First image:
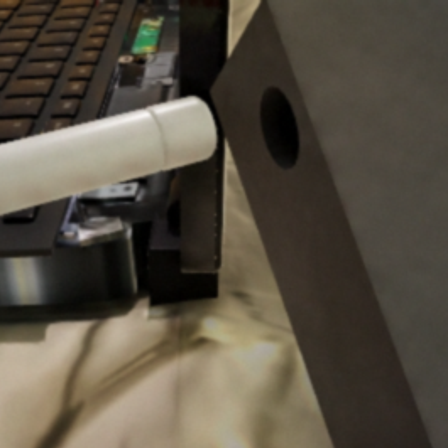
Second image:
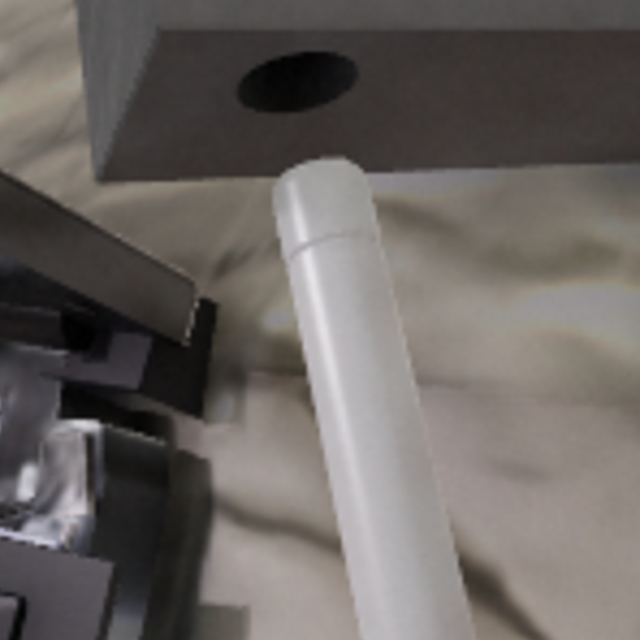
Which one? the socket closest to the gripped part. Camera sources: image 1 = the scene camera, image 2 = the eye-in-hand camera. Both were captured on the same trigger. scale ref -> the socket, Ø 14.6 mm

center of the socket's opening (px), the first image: (278,128)
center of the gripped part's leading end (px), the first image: (207,125)
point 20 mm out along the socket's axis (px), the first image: (171,153)
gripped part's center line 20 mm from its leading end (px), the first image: (90,156)
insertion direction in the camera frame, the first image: [0.93, -0.25, 0.28]
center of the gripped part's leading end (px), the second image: (316,173)
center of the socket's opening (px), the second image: (297,83)
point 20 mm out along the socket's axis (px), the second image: (328,240)
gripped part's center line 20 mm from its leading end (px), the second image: (355,350)
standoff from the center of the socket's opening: 14.0 mm
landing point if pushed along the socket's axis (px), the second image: (294,63)
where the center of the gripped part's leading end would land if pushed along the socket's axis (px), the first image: (284,108)
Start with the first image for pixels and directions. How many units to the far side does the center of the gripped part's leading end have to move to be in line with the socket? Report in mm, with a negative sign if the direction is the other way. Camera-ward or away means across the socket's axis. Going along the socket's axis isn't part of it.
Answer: 3.9
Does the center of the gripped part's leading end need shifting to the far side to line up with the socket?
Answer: yes
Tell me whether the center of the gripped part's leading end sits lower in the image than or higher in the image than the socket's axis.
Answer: higher
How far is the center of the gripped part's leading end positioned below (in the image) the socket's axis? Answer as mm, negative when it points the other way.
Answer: -3.2
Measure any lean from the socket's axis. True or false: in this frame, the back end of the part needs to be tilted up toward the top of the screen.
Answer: True
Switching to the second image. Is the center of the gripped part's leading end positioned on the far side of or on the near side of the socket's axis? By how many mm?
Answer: 5.0 mm to the near side
